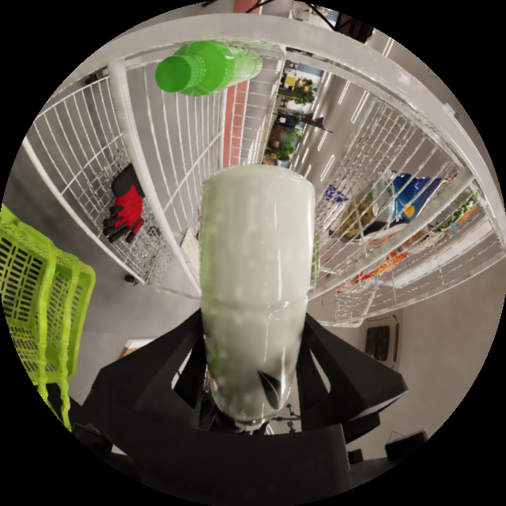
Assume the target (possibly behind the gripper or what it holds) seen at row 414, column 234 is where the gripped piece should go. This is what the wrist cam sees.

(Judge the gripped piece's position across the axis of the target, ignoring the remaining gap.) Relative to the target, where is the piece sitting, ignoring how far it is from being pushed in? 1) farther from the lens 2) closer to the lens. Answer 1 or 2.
2

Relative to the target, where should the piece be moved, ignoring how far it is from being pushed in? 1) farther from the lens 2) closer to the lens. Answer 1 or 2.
1

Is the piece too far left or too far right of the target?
right

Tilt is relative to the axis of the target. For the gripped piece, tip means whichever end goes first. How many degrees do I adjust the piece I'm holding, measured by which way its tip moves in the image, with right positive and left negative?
-12°

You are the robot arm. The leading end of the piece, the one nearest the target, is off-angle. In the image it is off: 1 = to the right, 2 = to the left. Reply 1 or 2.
1

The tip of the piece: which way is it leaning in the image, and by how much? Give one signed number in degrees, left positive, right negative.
-12°
